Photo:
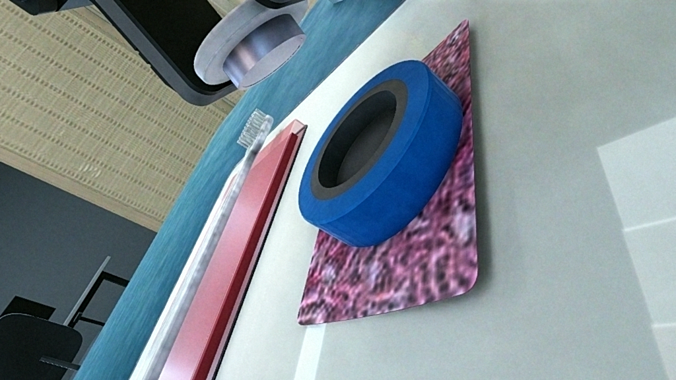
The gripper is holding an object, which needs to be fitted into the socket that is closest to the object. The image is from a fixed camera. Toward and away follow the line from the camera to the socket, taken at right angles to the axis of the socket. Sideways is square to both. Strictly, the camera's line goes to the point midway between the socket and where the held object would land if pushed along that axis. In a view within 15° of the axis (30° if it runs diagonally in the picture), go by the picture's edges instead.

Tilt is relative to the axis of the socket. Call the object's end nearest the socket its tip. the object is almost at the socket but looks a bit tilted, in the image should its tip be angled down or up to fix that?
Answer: its tip should be angled up.
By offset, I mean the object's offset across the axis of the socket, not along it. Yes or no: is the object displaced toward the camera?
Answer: Yes
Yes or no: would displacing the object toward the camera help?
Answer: No
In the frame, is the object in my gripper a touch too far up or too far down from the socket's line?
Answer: up
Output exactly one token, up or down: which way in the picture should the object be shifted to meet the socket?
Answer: down
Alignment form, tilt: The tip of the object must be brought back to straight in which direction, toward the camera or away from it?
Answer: The tip must be brought back 17° away from the camera.
